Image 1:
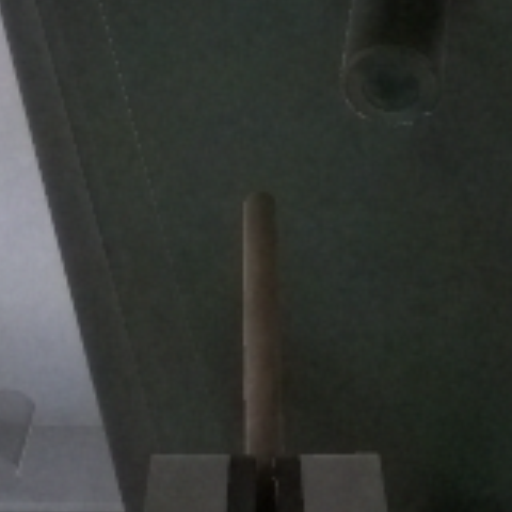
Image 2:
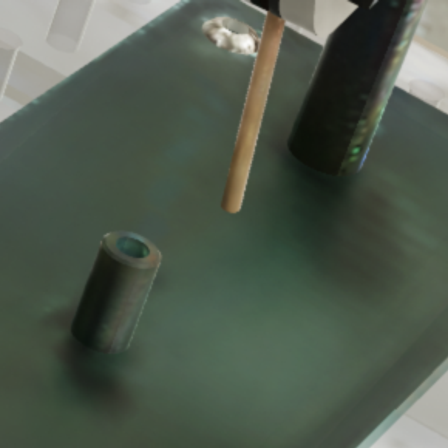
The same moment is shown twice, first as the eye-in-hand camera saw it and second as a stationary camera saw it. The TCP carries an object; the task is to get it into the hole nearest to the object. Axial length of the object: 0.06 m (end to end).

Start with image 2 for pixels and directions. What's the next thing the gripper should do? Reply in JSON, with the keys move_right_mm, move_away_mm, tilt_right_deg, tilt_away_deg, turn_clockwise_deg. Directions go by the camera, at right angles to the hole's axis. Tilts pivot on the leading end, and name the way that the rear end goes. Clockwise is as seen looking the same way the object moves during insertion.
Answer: {"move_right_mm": -9.8, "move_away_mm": 0.4, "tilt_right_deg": 7, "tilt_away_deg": -3, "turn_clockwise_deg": 0}
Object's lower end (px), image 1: [260, 202]
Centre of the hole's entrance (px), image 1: [390, 88]
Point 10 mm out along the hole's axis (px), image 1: [381, 169]
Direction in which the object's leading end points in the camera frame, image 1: [0.04, -0.59, 0.81]
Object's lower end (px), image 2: [229, 208]
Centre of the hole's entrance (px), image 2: [132, 247]
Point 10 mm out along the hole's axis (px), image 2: [156, 182]
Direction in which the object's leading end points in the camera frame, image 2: [-0.22, 0.86, 0.47]
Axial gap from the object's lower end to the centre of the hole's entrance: 10.5 mm
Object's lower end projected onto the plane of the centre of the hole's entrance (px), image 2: [204, 275]
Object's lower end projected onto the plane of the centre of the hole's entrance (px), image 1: [275, 117]
